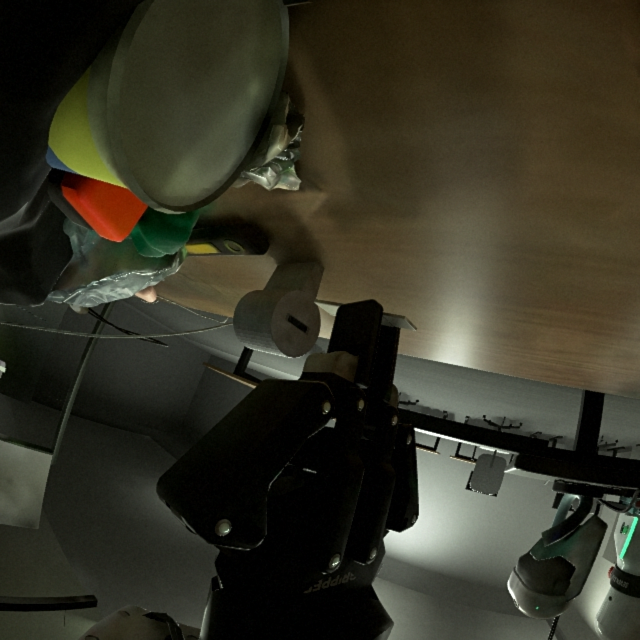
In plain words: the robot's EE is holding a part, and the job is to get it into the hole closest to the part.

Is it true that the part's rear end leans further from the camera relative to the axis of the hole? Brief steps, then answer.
Leading end at (323, 307)
50 mm back along its center line: (400, 322)
If it were straight, that would be at (407, 311)
The difference has a component of 5.5 px nearer to the camera
At about 1.05 px/mm, that's 5.5 / 1.05 = 5.2 mm
Its rear end leans asin(5.2 / 50) = 6° that way, so its leading end points further from the camera
Answer: no

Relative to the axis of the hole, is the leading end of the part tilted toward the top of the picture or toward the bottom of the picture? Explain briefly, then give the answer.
Leading end at (323, 307)
50 mm back along its center line: (400, 322)
If it were straight, that would be at (407, 311)
The difference has a component of 11.3 px toward the bottom of the picture
At about 2.33 px/mm, that's 11.3 / 2.33 = 4.8 mm
Its rear end leans asin(4.8 / 50) = 6° that way, so its leading end points toward the top of the picture
Answer: up

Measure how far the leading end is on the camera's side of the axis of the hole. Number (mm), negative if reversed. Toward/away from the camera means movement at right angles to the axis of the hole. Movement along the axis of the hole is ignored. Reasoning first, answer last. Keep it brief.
Leading end at (323, 307), hole at (297, 324)
Gap along the axis ≈ 25.2 mm
Pushed straight in, it lands at (291, 305)
Its miss has a component of 7.9 px nearer to the camera
Scale that way ≈ 1.23 px/mm
Offset = 7.9 / 1.23 = 6.4 mm
Answer: 6.4
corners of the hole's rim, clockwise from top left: (289, 314), (307, 327), (305, 333), (287, 321)
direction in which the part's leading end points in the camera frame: [-0.65, -0.16, 0.75]
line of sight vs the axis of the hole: 44 deg
